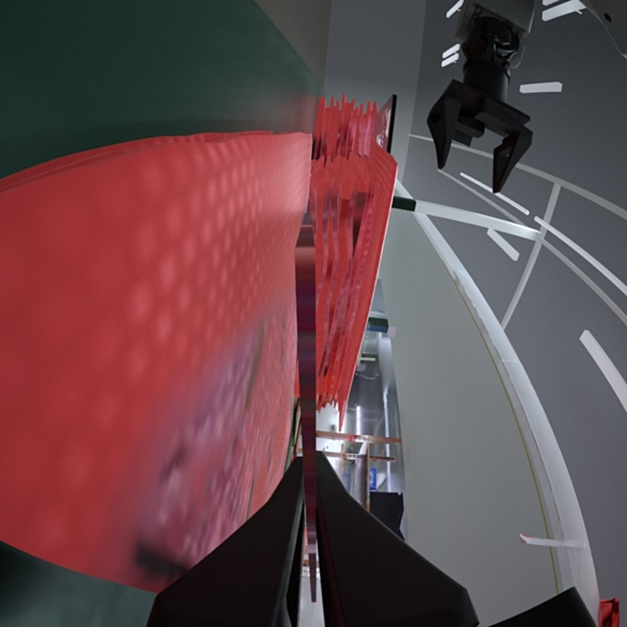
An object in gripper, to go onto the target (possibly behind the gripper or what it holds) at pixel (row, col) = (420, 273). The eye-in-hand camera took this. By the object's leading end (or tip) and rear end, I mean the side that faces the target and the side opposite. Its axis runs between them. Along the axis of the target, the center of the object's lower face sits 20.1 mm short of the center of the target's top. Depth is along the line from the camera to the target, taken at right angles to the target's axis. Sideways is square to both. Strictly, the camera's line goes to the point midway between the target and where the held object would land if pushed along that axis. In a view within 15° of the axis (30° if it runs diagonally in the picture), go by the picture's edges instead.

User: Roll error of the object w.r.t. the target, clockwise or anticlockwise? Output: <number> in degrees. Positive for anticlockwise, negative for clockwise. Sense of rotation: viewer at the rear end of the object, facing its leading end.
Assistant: -11
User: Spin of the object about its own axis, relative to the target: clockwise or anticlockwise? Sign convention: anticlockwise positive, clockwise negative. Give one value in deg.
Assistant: -11
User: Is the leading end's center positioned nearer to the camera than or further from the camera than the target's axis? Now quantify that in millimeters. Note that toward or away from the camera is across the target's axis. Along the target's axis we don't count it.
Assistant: Hard to tell from this view: somewhere between 5.0 mm nearer and 16.0 mm further. I'd look again from closer, or from another side.
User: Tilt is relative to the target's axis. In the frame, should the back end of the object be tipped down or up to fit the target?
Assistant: down
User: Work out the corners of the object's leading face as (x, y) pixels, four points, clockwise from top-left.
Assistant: (304, 200), (309, 456), (311, 604), (294, 258)
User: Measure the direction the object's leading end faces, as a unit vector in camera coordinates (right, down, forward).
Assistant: [-1.00, 0.01, -0.01]
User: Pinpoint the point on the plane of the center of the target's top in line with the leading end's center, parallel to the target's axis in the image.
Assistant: (274, 425)
